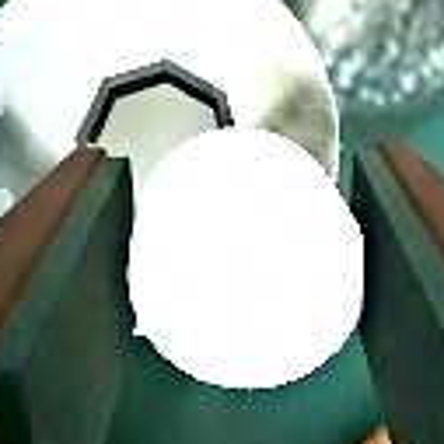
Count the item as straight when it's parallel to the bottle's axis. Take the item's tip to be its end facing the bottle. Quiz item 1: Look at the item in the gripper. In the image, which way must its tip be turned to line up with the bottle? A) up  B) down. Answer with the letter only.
B

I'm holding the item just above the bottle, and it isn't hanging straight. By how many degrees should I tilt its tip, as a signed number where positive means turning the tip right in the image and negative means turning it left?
-4.0°

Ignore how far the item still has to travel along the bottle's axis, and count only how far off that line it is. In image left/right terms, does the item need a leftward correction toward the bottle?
Yes

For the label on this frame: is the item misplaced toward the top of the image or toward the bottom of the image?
Bottom

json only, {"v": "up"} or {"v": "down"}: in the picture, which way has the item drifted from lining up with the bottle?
{"v": "down"}
